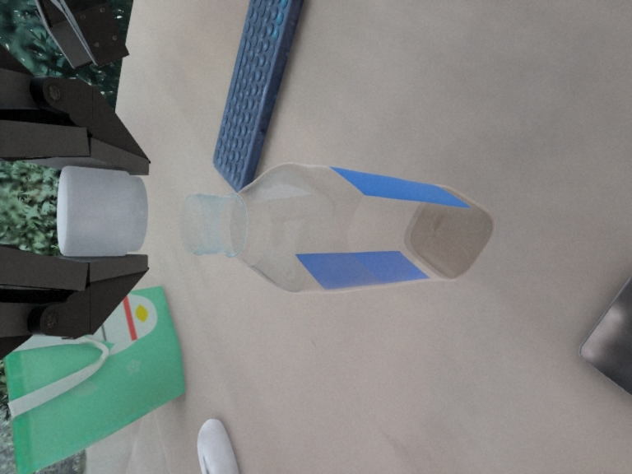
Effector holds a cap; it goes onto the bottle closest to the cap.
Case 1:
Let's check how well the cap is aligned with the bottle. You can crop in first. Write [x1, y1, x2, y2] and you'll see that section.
[0, 70, 240, 310]
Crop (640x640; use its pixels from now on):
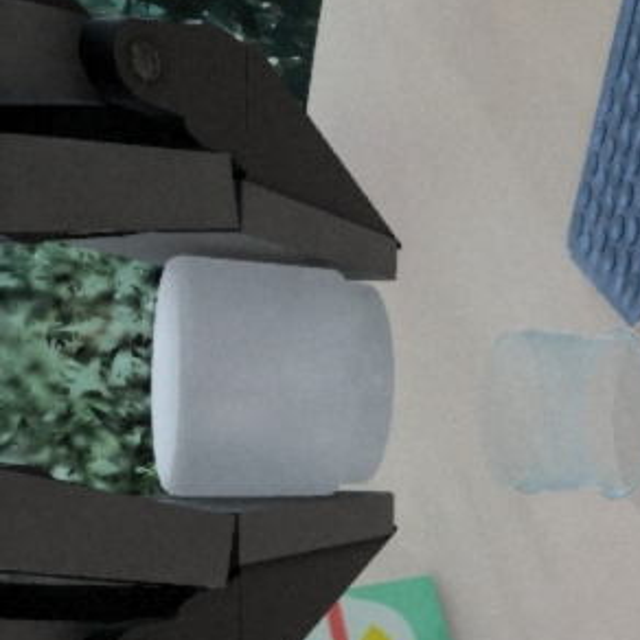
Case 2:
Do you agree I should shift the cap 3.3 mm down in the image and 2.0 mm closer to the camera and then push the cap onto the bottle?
Yes. It's already straight, so go ahead.
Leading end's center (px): [365, 384]
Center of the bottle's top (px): [521, 411]
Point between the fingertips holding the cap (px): [306, 385]
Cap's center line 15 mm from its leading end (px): [247, 378]
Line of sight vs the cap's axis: 76°
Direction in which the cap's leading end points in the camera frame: [0.77, 0.01, 0.64]
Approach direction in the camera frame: [0.77, 0.00, 0.64]
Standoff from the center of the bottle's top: 22.8 mm
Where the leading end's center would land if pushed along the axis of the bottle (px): [516, 390]
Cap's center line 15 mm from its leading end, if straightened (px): [247, 379]
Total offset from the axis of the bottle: 3.8 mm
